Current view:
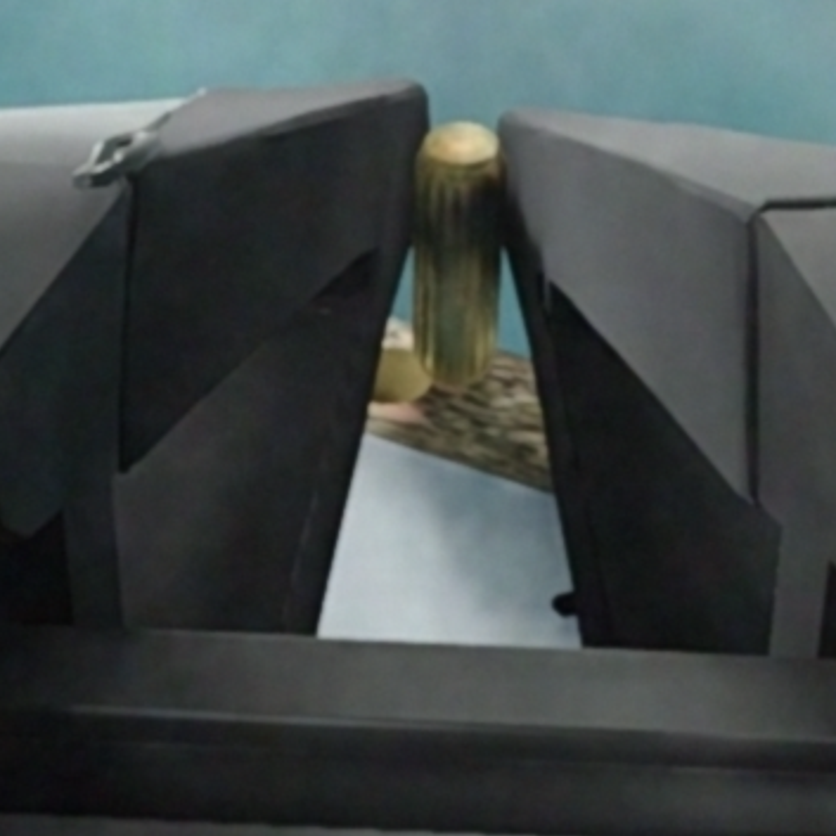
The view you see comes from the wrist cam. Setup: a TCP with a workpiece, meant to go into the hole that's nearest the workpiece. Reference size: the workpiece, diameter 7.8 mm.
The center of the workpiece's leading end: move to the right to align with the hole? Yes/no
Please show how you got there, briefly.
Lower end at [453, 365], hole at [388, 375]
Gap along the axis ≈ 1.5 mm
Pushed straight in, it lands at [453, 378]
Its miss has a component of 65.5 px to the right
Scale that way ≈ 10.88 px/mm
Offset = 65.5 / 10.88 = 6.0 mm
So: No
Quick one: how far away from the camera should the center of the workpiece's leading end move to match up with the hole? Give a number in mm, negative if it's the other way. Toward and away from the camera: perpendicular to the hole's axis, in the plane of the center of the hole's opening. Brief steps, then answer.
Lower end at [453, 365], hole at [388, 375]
Gap along the axis ≈ 1.5 mm
Pushed straight in, it lands at [453, 378]
Its miss has a component of 2.2 px nearer to the camera
Scale that way ≈ 7.17 px/mm
Offset = 2.2 / 7.17 = 0.3 mm
So: 0.3
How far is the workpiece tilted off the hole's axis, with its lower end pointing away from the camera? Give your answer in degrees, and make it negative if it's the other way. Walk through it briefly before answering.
If it were straight, the workpiece would be seen about 51° from end-on
It's seen about 46° from end-on
Its top leans 51 - 46 = 5° nearer to the camera, so its lower end points further from the camera
So: 5
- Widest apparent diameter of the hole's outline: 88 px
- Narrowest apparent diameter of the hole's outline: 57 px
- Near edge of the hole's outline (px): [386, 405]
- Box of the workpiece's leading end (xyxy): [414, 337, 492, 394]
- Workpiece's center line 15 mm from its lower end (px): [458, 234]
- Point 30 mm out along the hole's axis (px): [386, 85]
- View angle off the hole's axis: 51°
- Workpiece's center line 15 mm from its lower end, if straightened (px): [456, 225]
